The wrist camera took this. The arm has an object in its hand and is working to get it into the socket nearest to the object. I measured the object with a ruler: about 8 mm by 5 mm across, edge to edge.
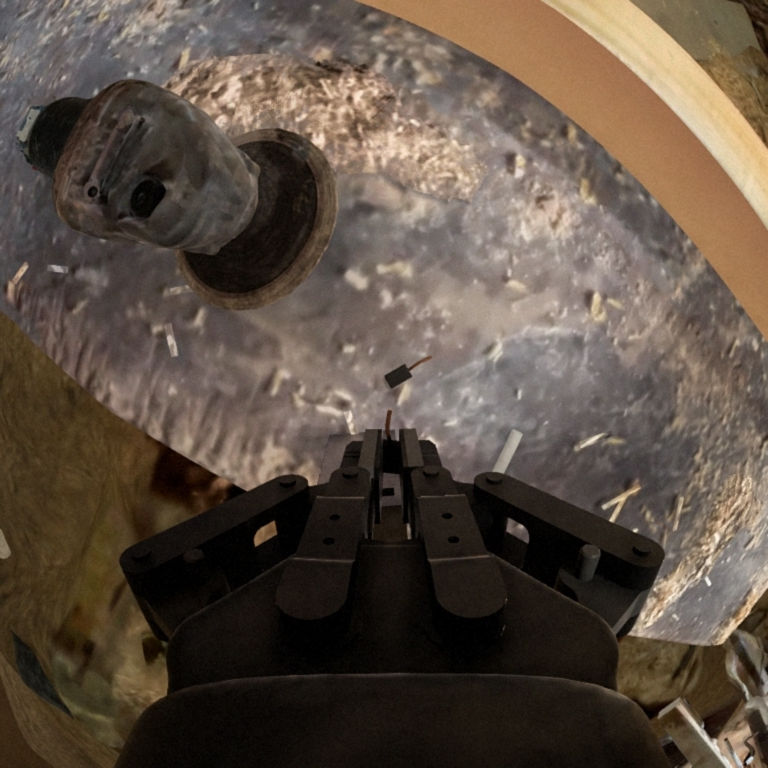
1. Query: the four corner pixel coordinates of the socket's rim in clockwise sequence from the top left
(371, 489), (393, 487), (394, 495), (371, 497)
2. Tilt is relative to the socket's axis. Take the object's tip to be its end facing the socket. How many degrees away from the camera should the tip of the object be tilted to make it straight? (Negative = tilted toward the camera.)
-8°
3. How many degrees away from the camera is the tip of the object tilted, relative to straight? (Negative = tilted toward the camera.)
8°
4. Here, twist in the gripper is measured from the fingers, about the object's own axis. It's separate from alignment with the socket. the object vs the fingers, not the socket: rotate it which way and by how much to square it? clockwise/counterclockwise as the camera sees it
counterclockwise, 12°
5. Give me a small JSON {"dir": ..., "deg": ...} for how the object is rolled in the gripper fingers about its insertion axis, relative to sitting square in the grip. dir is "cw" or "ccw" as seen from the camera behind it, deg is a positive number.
{"dir": "cw", "deg": 12}
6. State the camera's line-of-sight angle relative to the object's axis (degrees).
53
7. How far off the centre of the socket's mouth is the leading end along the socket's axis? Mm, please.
10.8 mm
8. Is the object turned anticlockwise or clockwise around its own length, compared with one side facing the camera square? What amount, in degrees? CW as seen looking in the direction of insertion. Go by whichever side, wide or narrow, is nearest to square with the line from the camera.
12° clockwise
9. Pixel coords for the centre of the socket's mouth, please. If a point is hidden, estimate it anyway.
(383, 492)
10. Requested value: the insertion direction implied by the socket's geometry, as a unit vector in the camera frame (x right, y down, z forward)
[0.08, 0.96, 0.27]
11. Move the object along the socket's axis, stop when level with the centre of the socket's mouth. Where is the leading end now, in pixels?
(392, 491)
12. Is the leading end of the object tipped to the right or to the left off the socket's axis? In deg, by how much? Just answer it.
3° left
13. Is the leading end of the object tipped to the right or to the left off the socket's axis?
left
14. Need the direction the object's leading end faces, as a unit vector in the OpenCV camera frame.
[0.02, 0.91, 0.41]
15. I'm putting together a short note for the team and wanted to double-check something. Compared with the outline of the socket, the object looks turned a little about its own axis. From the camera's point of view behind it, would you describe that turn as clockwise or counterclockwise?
Clockwise
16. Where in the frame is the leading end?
(391, 470)
